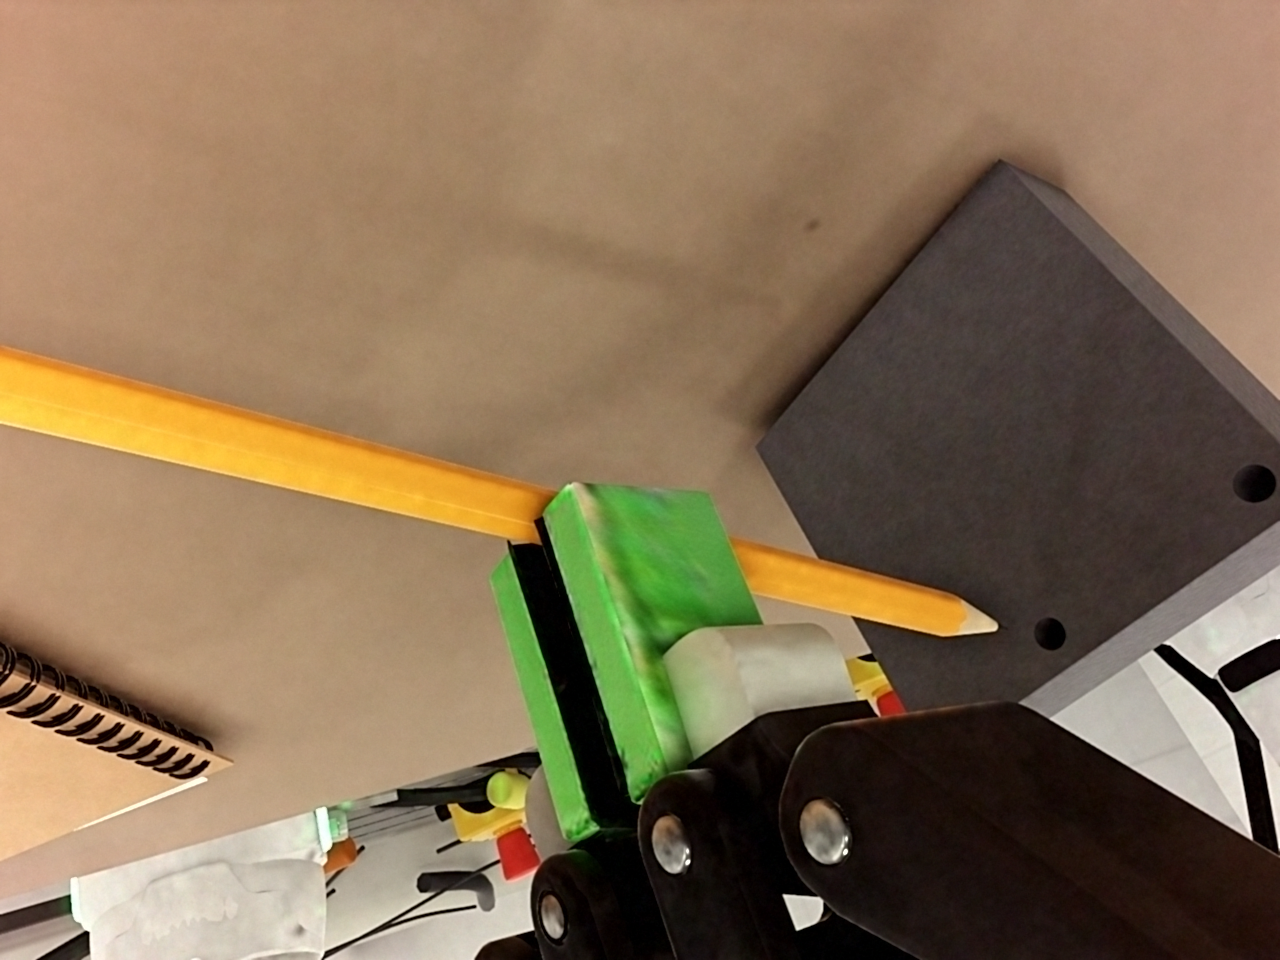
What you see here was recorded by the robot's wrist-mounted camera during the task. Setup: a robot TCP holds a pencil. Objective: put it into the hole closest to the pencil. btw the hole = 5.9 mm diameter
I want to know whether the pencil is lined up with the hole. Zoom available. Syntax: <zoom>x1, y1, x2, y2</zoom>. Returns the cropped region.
<zoom>890, 480, 1130, 720</zoom>
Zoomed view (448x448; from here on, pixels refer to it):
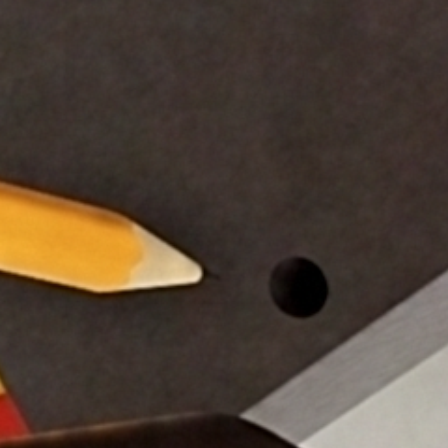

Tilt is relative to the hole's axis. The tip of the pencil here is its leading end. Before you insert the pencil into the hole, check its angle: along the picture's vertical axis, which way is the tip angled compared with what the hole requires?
Down

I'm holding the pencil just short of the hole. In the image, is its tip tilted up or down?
Down

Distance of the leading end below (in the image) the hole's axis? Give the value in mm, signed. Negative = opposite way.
-1

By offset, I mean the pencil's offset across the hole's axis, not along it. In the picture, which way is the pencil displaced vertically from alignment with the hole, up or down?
Up

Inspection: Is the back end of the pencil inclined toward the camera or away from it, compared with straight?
The back end is inclined 5° away from the camera.

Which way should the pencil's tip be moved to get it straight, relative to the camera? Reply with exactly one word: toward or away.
away

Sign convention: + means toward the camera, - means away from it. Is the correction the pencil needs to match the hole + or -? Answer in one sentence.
The correction is +.

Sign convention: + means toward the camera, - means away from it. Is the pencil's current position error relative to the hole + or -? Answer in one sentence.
The error is -.
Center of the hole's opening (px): (298, 287)
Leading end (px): (220, 279)
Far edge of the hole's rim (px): (269, 289)
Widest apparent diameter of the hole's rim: 63 px
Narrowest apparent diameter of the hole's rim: 57 px
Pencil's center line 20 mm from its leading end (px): (77, 244)
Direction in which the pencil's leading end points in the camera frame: [0.84, 0.24, 0.49]
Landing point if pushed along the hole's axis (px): (261, 276)
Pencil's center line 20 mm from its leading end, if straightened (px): (96, 286)
